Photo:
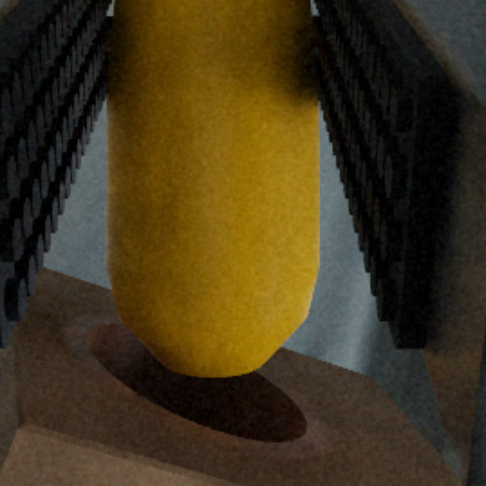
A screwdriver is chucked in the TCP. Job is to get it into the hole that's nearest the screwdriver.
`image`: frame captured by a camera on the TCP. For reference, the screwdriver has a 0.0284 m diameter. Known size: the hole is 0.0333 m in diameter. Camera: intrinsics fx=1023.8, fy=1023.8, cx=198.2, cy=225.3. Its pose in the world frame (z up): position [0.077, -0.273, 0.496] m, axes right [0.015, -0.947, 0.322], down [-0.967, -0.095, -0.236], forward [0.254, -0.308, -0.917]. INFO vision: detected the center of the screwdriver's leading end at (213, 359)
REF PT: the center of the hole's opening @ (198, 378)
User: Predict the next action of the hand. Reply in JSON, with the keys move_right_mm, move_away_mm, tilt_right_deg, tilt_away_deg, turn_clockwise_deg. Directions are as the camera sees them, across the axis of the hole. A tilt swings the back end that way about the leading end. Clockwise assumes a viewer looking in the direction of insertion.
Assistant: {"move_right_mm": -0.8, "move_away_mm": 4.0, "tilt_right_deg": 23, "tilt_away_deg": 5, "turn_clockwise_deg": 0}
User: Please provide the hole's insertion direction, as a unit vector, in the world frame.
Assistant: [-0.84, 0.22, -0.50]
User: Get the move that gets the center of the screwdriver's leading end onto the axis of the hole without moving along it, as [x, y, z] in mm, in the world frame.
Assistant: [1.9, -0.9, -3.5]
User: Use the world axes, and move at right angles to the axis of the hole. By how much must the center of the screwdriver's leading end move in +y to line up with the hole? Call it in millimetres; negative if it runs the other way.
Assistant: -1
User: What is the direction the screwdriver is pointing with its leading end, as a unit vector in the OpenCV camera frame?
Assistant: [0.02, 0.98, 0.21]
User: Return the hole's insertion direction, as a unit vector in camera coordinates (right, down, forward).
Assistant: [-0.38, 0.91, 0.18]
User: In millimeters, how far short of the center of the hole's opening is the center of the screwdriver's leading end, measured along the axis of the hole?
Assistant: 5 mm
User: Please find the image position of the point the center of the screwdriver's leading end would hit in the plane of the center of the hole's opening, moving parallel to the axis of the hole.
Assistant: (200, 389)
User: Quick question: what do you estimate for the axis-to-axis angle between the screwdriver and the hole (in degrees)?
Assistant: 23°
